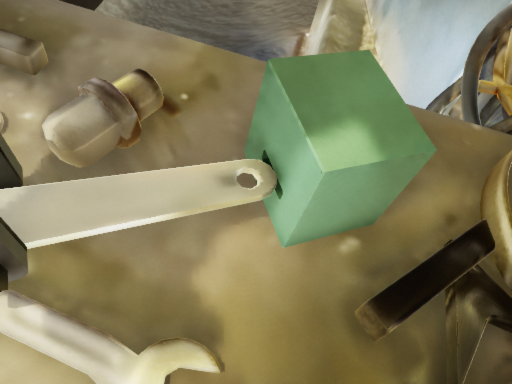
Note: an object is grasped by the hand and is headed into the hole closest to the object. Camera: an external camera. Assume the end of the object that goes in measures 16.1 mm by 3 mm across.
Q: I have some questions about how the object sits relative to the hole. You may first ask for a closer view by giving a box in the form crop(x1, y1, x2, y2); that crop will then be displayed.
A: crop(110, 70, 320, 280)
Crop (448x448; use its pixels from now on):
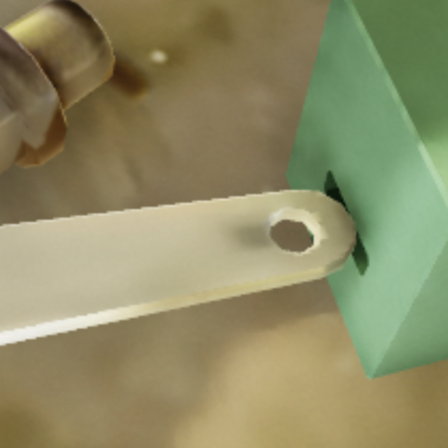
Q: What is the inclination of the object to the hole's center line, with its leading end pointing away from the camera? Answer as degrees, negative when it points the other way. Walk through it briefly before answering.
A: If it were straight, the object would be seen about 68° from end-on
It's seen about 69° from end-on
Its rear end leans 69 - 68 = 1° away from the camera, so its leading end points toward the camera
=> -1
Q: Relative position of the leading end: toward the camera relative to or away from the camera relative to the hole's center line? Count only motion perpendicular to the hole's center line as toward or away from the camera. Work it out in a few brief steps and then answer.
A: Leading end at [353, 225], hole at [345, 222]
Gap along the axis ≈ 1.1 mm
Pushed straight in, it lands at [359, 224]
Its miss has a component of 13.4 px toward the camera
Scale that way ≈ 2.39 px/mm
Offset = 13.4 / 2.39 = 5.6 mm
=> toward
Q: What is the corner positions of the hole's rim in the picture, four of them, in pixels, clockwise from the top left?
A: [329, 167], [370, 261], [362, 279], [323, 187]
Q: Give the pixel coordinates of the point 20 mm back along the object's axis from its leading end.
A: [227, 246]
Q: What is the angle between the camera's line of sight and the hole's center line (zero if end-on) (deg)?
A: 68°
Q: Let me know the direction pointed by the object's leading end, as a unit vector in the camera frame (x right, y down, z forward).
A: [0.94, -0.16, 0.31]
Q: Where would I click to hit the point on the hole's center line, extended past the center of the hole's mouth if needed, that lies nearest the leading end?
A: [339, 223]
